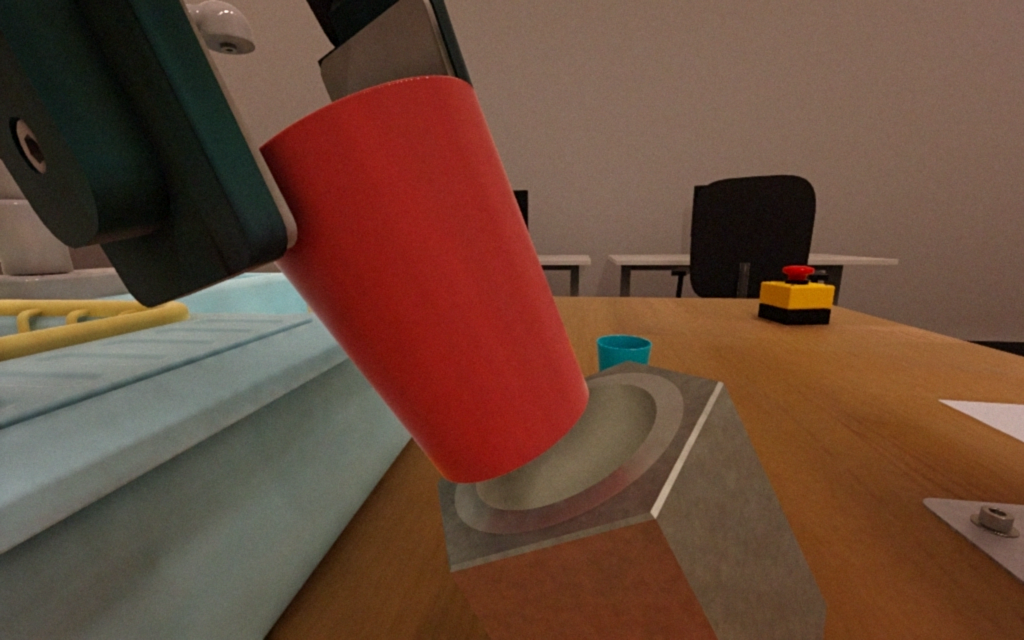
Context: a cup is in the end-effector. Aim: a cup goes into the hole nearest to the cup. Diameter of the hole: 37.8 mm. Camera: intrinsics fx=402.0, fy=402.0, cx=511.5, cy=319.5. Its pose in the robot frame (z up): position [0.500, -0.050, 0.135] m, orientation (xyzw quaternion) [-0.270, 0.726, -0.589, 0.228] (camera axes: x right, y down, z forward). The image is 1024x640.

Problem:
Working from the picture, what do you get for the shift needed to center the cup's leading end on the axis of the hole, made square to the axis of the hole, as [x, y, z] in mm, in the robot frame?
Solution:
[-2.9, -5.7, 2.9]
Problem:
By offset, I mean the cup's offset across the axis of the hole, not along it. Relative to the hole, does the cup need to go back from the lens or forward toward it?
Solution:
Back from the lens, 1.2 mm.
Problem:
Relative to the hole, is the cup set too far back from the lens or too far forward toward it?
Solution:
Too far forward toward the lens, 1.2 mm.
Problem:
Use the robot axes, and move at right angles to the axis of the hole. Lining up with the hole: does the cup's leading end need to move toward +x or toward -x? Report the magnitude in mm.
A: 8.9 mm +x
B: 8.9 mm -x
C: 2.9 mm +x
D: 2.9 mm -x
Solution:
D
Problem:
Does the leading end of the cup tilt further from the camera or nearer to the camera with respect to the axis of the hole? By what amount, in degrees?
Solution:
2.8° further
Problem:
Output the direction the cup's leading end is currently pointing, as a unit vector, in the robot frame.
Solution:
[-0.33, -0.30, -0.89]
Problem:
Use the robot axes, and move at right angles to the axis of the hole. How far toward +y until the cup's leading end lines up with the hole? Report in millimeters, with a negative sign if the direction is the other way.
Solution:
-5.7
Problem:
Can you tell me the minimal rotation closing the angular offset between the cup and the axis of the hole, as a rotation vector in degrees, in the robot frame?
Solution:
[2, 2, -1]
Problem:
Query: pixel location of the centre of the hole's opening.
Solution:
[561, 437]
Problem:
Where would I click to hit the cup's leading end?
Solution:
[513, 423]
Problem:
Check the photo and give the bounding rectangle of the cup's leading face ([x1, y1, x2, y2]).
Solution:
[439, 377, 589, 484]
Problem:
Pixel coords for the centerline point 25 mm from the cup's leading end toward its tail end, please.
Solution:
[447, 307]
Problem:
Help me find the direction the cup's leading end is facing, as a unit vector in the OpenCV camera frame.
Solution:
[0.46, 0.87, 0.18]
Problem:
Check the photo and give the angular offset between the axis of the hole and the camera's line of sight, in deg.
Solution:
64.7
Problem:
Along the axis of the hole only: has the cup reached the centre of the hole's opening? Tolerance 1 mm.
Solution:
No
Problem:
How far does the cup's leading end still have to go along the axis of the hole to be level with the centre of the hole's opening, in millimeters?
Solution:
7.6 mm
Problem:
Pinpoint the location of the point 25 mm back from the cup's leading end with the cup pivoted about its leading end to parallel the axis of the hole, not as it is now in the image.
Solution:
[448, 306]
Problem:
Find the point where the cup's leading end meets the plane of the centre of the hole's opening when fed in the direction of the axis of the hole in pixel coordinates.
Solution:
[531, 457]
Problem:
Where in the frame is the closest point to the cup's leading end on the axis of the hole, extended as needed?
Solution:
[543, 403]
